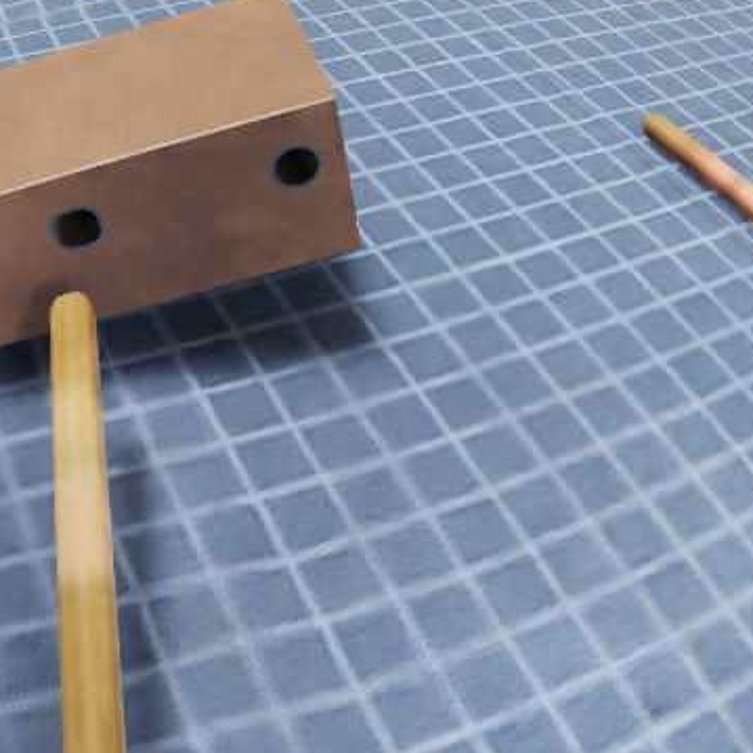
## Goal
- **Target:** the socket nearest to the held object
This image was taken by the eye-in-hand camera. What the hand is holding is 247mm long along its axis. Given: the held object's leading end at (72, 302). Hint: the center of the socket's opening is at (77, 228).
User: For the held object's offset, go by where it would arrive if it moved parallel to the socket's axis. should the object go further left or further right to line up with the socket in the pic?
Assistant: further right

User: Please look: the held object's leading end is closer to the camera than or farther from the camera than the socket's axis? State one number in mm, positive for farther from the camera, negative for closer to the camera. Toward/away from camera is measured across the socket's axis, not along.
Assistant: 2.8

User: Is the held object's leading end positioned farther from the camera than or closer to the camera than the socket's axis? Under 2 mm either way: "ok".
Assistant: farther
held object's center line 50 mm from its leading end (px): (85, 560)
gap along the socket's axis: 15.7 mm
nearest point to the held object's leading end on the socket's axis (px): (81, 289)
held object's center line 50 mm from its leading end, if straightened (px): (88, 563)
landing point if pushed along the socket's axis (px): (68, 241)
